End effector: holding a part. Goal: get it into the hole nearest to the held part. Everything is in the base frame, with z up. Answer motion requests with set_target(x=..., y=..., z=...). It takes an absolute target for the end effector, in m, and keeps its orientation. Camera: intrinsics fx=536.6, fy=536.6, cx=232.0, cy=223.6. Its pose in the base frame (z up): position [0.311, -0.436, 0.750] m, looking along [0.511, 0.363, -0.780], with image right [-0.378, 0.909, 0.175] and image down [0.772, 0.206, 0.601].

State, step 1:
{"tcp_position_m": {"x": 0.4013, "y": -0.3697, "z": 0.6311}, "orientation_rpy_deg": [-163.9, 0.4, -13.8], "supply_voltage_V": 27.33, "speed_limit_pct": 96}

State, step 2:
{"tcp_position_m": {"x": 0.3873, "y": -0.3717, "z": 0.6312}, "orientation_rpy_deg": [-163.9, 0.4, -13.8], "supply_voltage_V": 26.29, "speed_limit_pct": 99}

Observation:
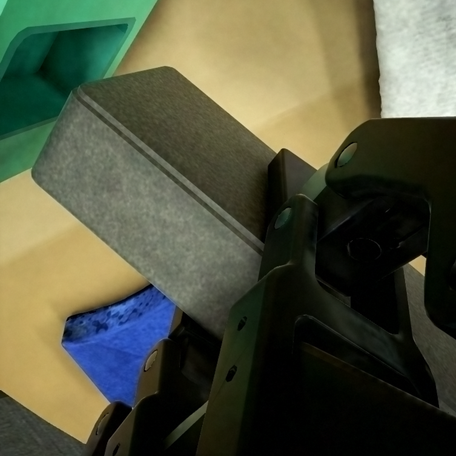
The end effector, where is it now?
{"x": 0.3873, "y": -0.3717, "z": 0.6312}
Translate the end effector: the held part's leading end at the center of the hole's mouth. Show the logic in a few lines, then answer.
Now at {"x": 0.3873, "y": -0.3717, "z": 0.6312}
Move by {"x": -0.0032, "y": -0.0127, "z": -0.0070}
x: 0.3873 - 0.0032 = 0.3841
y: -0.3717 - 0.0127 = -0.3844
z: 0.6312 - 0.0070 = 0.6242
So: set_target(x=0.3841, y=-0.3844, z=0.6242)
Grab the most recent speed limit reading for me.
99%
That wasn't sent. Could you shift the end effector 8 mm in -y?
set_target(x=0.3873, y=-0.3797, z=0.6312)
